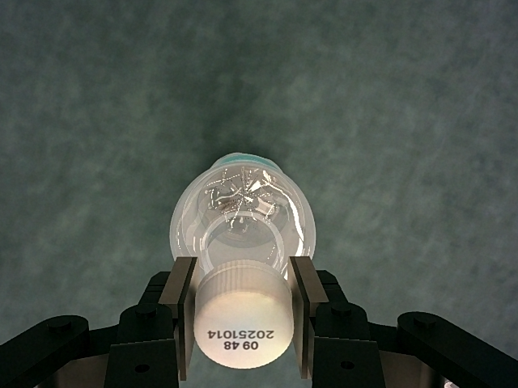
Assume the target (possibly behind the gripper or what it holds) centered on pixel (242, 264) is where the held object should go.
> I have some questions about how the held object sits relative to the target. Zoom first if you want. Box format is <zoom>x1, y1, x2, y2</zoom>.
<zoom>140, 168, 360, 388</zoom>
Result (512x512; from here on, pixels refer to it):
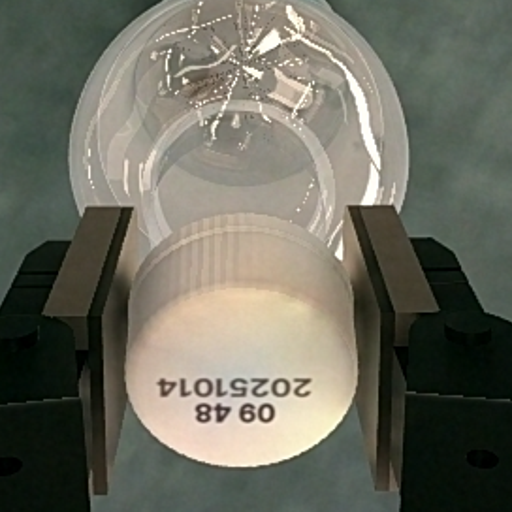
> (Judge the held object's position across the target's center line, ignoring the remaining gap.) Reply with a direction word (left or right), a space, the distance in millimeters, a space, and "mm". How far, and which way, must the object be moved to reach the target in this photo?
left 1 mm
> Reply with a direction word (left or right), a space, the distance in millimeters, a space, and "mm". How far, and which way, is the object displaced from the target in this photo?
right 1 mm
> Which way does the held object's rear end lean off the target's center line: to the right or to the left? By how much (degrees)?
right, 1°
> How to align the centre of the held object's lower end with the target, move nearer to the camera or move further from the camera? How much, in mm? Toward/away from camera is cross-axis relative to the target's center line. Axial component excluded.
nearer, 10 mm
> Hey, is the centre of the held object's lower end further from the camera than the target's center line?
yes
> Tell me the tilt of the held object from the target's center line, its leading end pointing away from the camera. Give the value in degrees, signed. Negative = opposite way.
-17
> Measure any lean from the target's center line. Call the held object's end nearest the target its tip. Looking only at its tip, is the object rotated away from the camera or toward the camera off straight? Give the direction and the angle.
Toward the camera, 17°
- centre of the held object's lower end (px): (241, 307)
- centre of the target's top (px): (237, 225)
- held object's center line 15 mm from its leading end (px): (241, 383)
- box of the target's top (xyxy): [147, 137, 326, 311]
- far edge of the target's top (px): (235, 311)
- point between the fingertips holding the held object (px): (241, 287)
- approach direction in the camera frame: [-0.03, -0.14, 0.99]
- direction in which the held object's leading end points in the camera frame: [-0.03, -0.42, 0.91]
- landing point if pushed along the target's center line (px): (241, 293)
